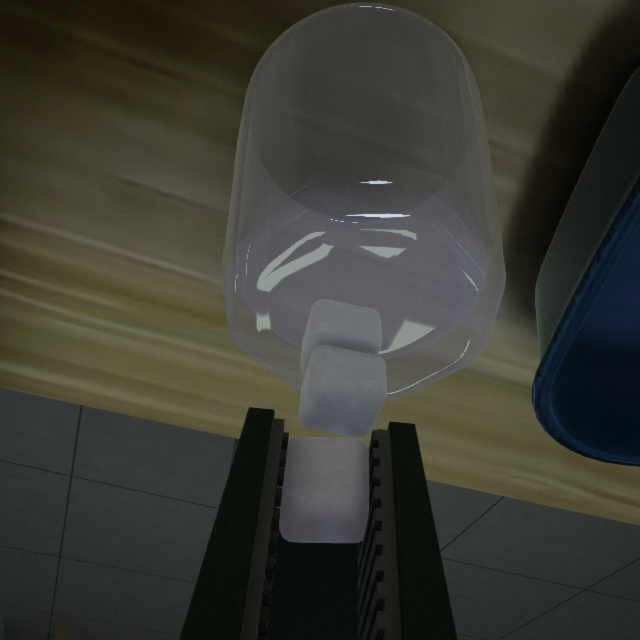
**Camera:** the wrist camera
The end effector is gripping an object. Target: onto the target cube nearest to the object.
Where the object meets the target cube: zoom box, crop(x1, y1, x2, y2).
crop(170, 350, 460, 640)
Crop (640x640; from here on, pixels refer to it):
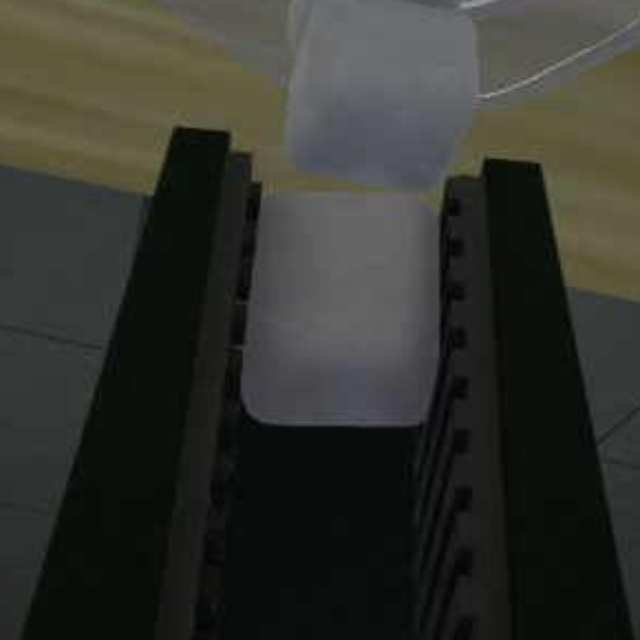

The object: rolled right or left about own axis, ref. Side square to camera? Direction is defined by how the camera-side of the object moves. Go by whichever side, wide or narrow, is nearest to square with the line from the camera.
left

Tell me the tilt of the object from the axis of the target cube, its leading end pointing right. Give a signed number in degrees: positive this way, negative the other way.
1

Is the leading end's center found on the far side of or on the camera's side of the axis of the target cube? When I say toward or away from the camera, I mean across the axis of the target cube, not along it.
camera's side

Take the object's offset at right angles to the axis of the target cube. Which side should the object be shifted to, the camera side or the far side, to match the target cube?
The far side, 2 mm.

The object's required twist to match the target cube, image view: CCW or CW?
CW

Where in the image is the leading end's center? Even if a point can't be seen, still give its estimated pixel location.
(346, 222)

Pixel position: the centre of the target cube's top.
(378, 146)

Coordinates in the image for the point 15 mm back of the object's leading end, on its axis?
(336, 384)

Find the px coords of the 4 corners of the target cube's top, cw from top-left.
(317, 81), (479, 111), (434, 204), (284, 178)

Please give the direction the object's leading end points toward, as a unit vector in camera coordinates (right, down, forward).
[0.06, -0.69, 0.72]

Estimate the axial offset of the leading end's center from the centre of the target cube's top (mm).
10 mm

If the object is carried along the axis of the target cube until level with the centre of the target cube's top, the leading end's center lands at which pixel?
(350, 129)
